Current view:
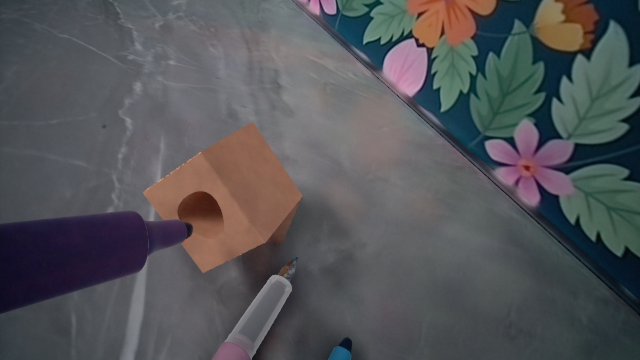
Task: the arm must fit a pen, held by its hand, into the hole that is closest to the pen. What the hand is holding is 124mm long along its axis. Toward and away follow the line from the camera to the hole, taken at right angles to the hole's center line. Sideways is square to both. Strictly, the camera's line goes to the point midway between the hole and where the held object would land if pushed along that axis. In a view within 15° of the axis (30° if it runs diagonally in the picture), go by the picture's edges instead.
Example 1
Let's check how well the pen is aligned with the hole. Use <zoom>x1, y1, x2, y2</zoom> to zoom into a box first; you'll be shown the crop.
<zoom>50, 90, 320, 360</zoom>
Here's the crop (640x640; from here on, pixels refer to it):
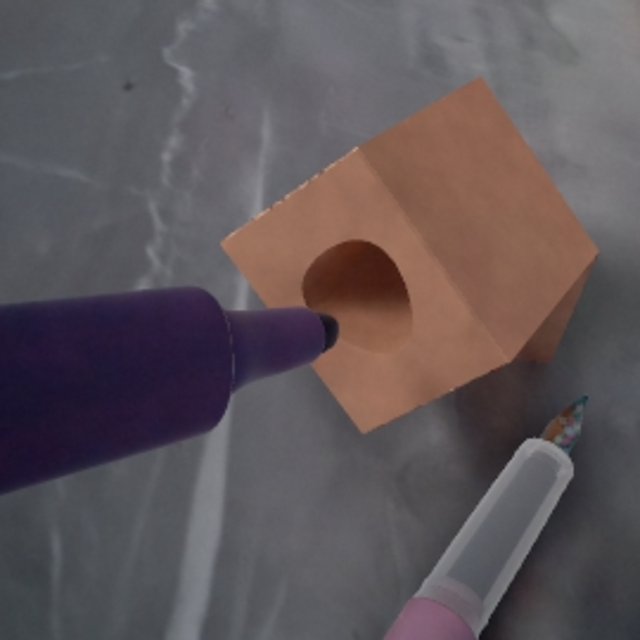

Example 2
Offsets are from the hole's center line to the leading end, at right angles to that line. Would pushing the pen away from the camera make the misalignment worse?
No

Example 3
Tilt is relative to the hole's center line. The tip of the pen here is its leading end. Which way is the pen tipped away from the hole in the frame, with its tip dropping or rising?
dropping

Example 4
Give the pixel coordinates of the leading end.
x=336, y=331

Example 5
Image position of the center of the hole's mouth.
x=359, y=298

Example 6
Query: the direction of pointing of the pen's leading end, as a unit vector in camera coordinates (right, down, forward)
[0.32, -0.01, 0.95]

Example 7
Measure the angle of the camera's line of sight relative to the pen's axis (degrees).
37

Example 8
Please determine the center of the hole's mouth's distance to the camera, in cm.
14.3 cm

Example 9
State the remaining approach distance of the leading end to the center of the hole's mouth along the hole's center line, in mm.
11 mm

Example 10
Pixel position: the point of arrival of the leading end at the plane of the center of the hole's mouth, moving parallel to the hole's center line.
x=382, y=292
